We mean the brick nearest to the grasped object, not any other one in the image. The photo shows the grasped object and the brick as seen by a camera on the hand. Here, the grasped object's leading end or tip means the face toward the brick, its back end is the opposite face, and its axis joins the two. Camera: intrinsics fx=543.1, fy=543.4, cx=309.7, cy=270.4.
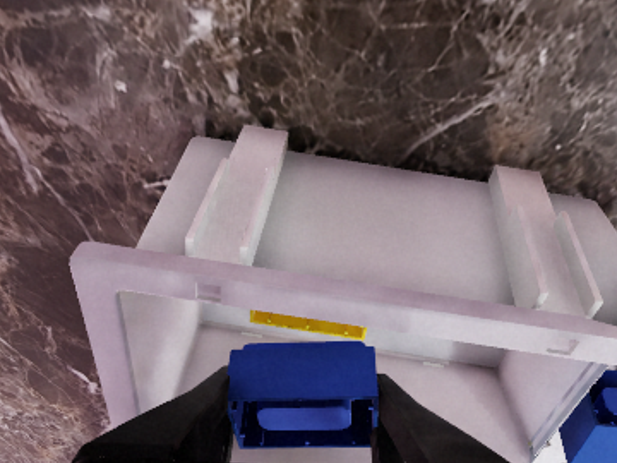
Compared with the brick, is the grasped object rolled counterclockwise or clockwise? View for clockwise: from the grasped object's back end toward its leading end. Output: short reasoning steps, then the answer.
Across its leading end, its midline runs from (247, 365) to (366, 363)
Matched to the brick, that would run from (246, 359) to (365, 369)
So it's rolled about 10° counterclockwise
=> Counterclockwise
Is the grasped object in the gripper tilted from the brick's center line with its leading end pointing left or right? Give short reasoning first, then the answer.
Leading end at (306, 364)
20 mm back along its center line: (304, 414)
If it were straight, that would be at (299, 413)
The difference has a component of 5.4 px right
At about 3.03 px/mm, that's 5.4 / 3.03 = 1.8 mm
Its back end leans asin(1.8 / 20) = 5° that way, so its leading end points left
=> Left
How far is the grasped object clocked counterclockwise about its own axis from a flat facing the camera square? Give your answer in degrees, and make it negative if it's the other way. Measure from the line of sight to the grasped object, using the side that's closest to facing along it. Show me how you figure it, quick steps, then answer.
Across its leading end, its midline runs from (247, 365) to (366, 363)
Square to the camera, that would run from (246, 362) to (366, 366)
So it's rolled about 6° counterclockwise
=> 6
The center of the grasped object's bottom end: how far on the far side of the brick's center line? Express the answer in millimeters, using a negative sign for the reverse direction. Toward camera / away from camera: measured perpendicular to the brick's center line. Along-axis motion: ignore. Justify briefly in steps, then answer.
Leading end at (306, 364), brick at (310, 305)
Gap along the axis ≈ 27.1 mm
Pushed straight on, it lands at (314, 308)
Its miss has a component of 2.5 px away from the camera
Scale that way ≈ 1.73 px/mm
Offset = 2.5 / 1.73 = 1.4 mm
=> 1.4
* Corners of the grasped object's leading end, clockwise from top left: (241, 342), (366, 339), (366, 384), (252, 386)
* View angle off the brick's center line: 47 deg
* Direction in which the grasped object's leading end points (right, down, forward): [0.03, -0.70, 0.71]
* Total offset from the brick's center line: 2.1 mm
